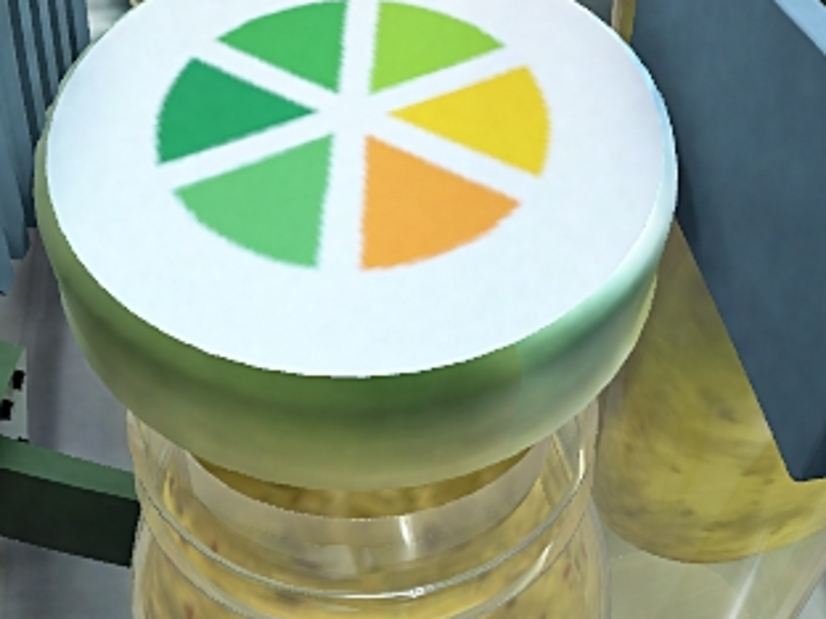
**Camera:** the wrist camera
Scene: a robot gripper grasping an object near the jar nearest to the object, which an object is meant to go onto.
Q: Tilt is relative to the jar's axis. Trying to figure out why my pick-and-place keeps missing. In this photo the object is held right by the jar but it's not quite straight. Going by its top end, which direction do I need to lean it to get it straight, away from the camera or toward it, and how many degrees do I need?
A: Away from the camera, 14°
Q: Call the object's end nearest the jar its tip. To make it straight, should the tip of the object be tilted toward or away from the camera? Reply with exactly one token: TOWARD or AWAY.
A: TOWARD
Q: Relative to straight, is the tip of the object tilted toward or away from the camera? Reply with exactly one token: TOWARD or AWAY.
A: AWAY
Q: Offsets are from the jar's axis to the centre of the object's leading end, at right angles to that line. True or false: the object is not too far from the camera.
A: False
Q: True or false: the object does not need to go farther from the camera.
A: True
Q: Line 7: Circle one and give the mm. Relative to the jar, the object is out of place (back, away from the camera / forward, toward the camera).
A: Back, away from the camera, 0.9 mm
